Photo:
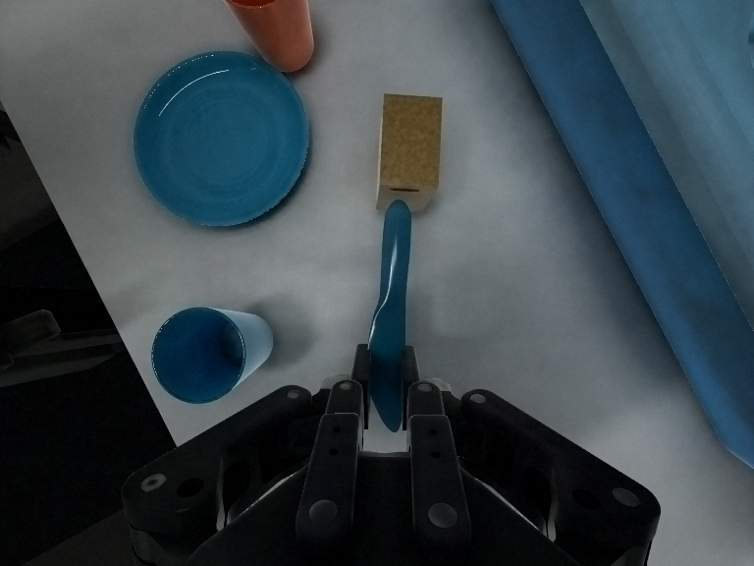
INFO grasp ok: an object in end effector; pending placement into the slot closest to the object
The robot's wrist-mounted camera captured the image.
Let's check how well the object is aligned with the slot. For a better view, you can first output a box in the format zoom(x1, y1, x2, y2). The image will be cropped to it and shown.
zoom(330, 180, 450, 300)
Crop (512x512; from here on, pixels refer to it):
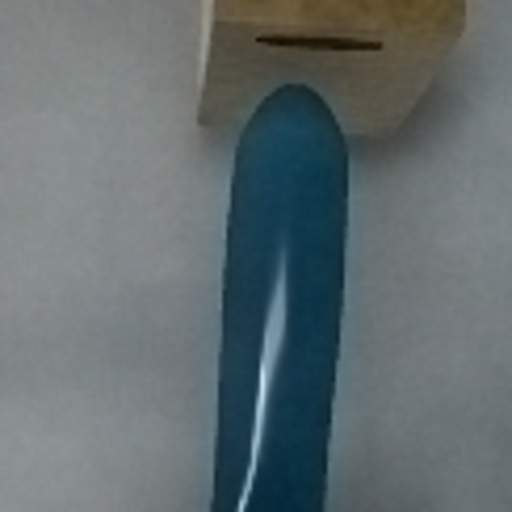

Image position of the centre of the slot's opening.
[320, 43]

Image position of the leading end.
[295, 86]

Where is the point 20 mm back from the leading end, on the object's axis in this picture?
[285, 265]

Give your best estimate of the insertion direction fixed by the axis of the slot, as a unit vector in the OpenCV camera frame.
[0.05, -1.00, 0.04]

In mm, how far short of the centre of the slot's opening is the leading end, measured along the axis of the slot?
3.6 mm

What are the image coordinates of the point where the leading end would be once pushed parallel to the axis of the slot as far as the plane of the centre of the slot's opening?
[297, 55]

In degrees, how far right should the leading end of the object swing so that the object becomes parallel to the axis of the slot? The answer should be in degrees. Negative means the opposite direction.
-1

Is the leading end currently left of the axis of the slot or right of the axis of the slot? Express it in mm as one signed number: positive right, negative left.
-2.4

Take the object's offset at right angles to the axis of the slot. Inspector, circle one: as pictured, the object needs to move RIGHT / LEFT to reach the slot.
Right
